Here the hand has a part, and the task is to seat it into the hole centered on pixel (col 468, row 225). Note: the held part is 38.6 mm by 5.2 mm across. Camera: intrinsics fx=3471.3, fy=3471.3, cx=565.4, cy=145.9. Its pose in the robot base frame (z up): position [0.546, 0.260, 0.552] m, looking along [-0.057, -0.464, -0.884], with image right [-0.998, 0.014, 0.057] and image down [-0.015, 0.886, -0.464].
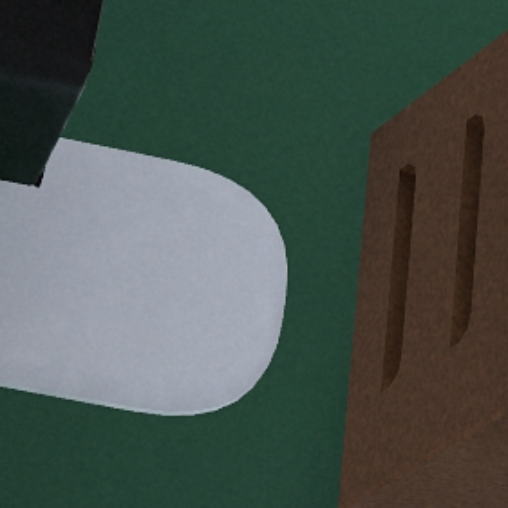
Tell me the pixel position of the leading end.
[284, 306]
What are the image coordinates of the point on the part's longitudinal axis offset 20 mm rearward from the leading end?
[150, 280]
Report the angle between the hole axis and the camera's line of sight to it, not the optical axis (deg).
64
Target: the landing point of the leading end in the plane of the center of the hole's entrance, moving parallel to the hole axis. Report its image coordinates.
[465, 362]
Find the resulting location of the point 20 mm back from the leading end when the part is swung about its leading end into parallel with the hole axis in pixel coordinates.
[161, 269]
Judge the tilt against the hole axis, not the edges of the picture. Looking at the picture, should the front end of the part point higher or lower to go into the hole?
lower
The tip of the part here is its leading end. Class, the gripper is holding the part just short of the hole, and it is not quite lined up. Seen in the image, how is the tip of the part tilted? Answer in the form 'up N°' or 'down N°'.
up 6°
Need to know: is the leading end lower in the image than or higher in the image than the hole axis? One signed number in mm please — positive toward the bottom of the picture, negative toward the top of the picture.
19.8
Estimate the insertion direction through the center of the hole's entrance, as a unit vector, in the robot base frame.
[-0.87, 0.06, -0.48]
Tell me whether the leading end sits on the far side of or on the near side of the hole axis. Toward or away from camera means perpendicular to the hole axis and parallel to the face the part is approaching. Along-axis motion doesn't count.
near side
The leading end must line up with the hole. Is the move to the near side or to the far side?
far side
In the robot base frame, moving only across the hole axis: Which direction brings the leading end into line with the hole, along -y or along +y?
-y
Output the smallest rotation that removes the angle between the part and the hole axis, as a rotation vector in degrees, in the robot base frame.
[-2, -15, 1]
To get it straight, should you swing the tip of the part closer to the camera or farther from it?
farther
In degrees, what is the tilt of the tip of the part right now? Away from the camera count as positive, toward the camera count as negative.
-14°
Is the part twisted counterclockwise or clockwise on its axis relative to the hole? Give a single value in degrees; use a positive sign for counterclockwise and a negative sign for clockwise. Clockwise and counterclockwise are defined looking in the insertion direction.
-3
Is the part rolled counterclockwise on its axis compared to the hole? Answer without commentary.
no
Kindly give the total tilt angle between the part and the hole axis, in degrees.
15
